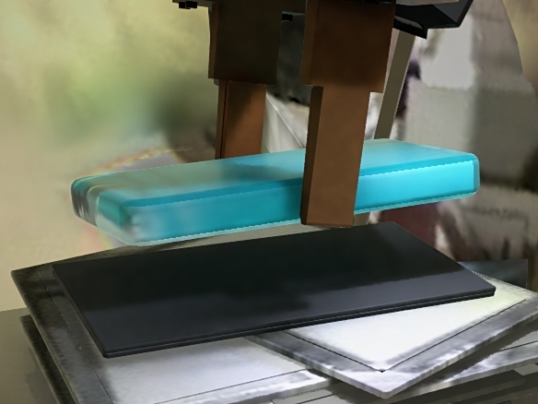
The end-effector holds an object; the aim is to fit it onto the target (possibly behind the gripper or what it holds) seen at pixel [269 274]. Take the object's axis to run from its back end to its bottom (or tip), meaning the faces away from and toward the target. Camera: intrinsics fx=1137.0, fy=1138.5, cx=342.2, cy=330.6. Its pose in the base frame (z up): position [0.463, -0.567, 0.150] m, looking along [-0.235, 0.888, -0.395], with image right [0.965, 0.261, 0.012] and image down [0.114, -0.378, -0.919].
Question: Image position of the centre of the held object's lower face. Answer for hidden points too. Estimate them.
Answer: x=277, y=206
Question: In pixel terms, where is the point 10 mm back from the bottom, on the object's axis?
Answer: x=274, y=172
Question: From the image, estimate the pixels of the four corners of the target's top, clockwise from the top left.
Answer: x=49, y=263, x=393, y=219, x=499, y=286, x=102, y=349
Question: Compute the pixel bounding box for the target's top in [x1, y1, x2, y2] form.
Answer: [49, 219, 499, 349]
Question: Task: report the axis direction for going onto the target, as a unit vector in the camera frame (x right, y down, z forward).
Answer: [-0.01, 0.92, 0.39]
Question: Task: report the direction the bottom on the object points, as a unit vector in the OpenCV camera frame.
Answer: [0.08, 0.96, 0.27]
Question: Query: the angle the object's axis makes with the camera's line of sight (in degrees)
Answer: 81 degrees
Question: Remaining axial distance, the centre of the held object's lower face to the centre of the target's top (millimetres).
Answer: 17 mm
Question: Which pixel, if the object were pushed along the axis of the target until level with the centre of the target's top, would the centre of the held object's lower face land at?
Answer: x=278, y=261
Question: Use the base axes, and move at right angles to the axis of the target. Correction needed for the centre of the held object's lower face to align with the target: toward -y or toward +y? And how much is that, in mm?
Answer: -y, 11 mm
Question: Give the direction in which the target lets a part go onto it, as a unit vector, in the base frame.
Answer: [0.00, 0.00, -1.00]
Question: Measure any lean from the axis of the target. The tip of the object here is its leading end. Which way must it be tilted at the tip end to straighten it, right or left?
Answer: left
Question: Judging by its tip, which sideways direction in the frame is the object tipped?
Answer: Right
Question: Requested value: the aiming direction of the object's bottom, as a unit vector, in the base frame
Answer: [0.12, -0.10, -0.99]
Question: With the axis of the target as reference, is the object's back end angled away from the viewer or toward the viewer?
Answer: Away
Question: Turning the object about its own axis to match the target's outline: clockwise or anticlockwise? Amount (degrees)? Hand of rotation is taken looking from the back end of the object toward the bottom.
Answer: 0 degrees
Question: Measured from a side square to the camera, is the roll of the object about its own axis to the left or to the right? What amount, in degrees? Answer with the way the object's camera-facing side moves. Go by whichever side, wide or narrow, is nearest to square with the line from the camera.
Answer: Right, 20 degrees
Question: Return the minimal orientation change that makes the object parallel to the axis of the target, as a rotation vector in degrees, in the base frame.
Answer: [6, 7, 0]
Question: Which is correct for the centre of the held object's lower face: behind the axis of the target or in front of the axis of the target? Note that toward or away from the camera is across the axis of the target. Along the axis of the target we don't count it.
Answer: Behind
